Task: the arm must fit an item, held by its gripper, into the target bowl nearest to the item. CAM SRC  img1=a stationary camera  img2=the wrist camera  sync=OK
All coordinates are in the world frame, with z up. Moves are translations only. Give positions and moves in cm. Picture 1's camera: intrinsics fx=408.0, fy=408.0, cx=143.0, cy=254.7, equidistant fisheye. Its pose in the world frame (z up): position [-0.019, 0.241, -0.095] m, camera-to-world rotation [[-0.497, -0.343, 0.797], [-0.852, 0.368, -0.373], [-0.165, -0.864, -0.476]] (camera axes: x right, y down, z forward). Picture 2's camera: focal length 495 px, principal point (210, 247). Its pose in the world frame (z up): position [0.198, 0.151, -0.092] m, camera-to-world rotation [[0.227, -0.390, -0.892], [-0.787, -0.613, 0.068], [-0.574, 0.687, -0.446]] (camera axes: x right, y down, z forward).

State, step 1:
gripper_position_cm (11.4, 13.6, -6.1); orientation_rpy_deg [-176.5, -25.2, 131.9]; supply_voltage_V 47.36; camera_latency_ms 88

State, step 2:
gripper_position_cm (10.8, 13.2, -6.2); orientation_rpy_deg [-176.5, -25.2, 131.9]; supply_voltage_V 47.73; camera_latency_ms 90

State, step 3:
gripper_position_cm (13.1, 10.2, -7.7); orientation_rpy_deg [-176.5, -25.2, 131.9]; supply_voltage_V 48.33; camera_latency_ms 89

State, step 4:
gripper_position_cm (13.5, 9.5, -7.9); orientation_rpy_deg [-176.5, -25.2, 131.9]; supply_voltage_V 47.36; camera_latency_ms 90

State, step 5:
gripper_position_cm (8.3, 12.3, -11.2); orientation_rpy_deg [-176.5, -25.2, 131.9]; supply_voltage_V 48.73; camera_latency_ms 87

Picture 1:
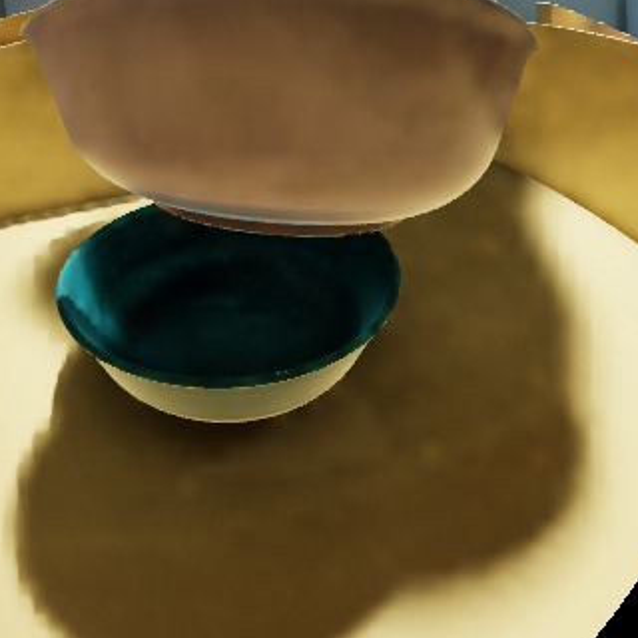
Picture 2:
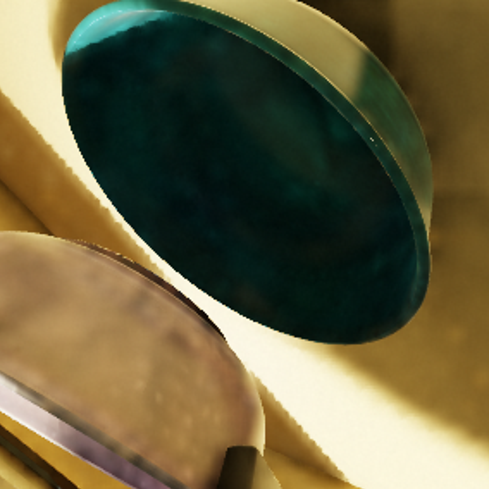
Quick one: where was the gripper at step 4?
(13.5, 9.5, -7.9)
